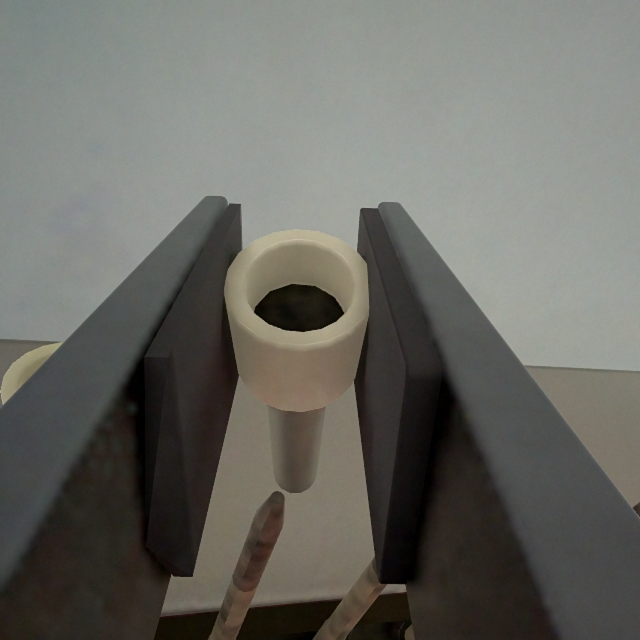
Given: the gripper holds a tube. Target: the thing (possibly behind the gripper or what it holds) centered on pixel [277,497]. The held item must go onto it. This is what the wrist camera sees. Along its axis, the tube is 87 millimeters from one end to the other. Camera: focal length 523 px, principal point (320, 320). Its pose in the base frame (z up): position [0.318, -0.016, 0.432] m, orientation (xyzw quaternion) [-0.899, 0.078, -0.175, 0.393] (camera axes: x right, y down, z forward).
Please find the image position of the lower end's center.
(295, 471)

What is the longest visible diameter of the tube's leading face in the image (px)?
44

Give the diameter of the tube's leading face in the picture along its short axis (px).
42

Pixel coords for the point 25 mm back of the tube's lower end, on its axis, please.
(296, 439)

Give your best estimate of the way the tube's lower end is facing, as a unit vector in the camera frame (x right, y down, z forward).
[-0.05, 0.55, 0.83]

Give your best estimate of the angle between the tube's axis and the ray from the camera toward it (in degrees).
17.2

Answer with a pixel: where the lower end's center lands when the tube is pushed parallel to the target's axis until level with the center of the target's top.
(291, 480)

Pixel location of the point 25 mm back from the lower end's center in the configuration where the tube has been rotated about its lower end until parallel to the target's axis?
(317, 416)

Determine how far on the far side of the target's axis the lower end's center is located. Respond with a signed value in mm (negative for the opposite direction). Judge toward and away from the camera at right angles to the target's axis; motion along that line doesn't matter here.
6.6

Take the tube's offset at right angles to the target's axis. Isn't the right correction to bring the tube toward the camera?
Yes

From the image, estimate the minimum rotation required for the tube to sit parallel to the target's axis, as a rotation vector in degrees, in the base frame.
[-12, 16, 0]

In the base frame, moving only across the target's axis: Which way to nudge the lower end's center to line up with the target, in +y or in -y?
-y

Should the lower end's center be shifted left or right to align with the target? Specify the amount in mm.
1.9 mm left

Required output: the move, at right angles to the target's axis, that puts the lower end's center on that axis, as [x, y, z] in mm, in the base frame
[-5.2, -4.5, 0.0]

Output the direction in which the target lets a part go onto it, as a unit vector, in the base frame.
[0.00, 0.00, -1.00]

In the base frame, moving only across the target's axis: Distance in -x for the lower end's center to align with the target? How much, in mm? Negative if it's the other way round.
5.2

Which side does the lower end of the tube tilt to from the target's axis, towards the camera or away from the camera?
away

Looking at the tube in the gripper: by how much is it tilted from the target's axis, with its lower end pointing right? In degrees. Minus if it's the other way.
6.4

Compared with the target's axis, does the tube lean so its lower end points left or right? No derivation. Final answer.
right

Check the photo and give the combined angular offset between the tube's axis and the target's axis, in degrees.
19.9
